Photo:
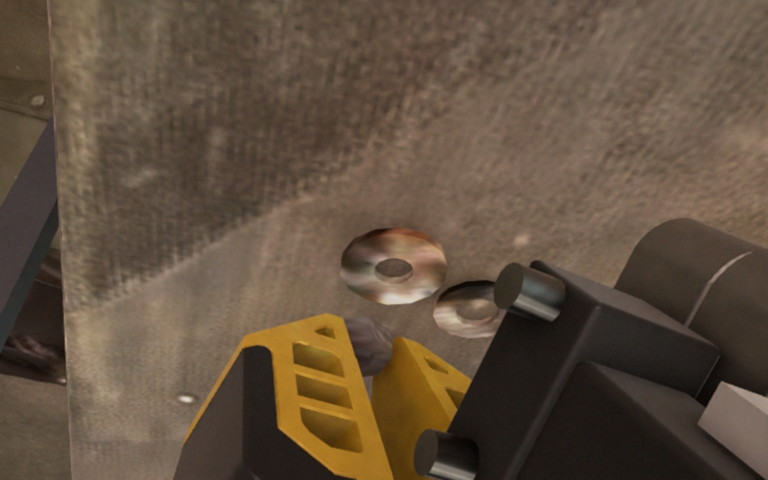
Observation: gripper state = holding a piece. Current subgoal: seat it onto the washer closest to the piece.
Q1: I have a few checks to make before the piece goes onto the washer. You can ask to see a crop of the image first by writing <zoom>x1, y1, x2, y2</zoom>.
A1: <zoom>240, 140, 540, 440</zoom>
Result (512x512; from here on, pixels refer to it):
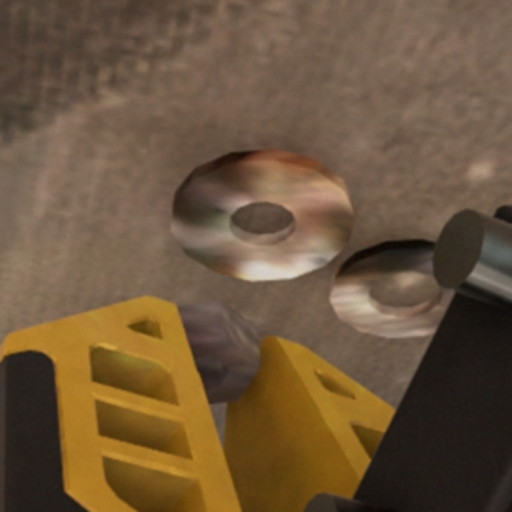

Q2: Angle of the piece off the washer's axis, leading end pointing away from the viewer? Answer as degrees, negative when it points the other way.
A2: 5

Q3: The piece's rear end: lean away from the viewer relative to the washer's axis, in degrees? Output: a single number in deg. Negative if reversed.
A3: -5

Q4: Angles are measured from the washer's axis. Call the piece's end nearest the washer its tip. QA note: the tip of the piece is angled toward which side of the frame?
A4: Left

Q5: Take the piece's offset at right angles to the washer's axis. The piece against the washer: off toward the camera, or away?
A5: away

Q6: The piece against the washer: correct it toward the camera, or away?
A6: toward the camera
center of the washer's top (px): (262, 224)
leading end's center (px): (199, 336)
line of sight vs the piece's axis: 51°
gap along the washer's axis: 21 mm
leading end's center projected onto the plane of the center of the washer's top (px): (202, 227)
